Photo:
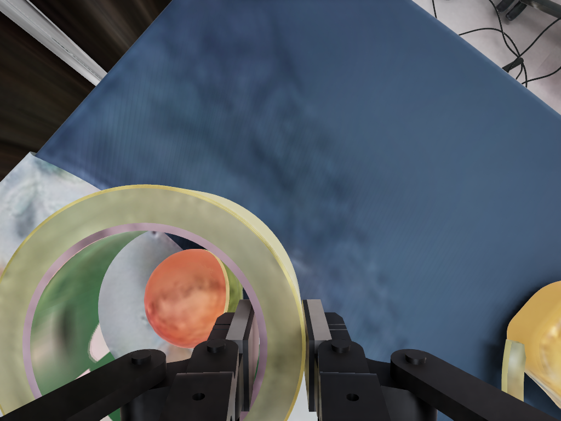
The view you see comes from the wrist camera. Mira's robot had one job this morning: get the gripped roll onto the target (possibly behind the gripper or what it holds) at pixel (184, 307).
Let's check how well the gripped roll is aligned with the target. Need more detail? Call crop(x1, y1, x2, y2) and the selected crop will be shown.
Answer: crop(0, 71, 350, 421)
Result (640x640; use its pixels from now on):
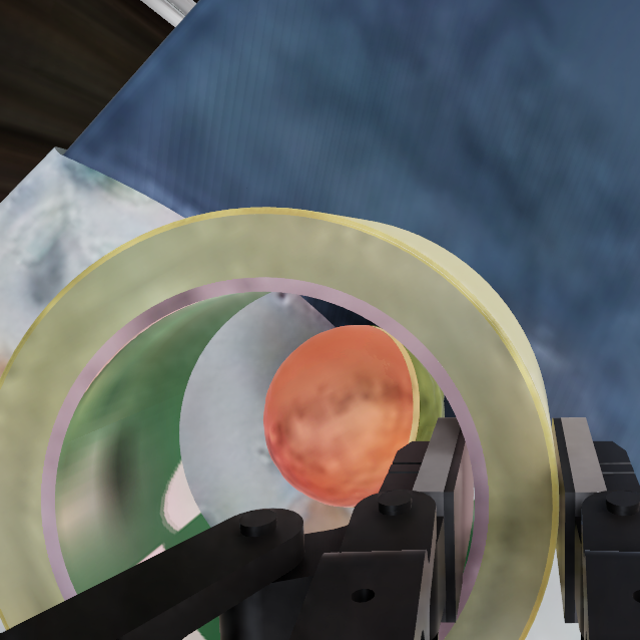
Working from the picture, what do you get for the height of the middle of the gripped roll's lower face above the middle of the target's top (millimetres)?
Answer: 4.3
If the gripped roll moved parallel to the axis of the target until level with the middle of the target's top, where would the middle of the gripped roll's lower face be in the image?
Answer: (336, 431)
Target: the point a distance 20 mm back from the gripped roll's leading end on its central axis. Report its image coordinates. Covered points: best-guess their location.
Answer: (309, 458)
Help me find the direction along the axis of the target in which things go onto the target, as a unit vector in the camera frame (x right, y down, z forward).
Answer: [-0.03, 0.04, 1.00]
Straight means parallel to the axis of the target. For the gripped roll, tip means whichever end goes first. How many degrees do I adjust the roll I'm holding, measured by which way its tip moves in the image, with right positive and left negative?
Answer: -3°
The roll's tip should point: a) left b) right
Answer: a
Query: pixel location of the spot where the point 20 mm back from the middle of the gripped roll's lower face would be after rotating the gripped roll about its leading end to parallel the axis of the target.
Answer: (313, 453)
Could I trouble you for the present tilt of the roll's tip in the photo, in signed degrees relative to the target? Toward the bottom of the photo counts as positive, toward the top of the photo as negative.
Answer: -3°
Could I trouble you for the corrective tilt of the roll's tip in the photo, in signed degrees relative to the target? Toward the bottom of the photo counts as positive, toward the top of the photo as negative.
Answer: +3°
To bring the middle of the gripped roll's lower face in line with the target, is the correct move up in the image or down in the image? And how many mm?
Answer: 0.1 mm down
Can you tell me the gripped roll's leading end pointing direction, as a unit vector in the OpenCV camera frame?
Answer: [0.02, -0.01, 1.00]
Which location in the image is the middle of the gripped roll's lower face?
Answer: (333, 434)
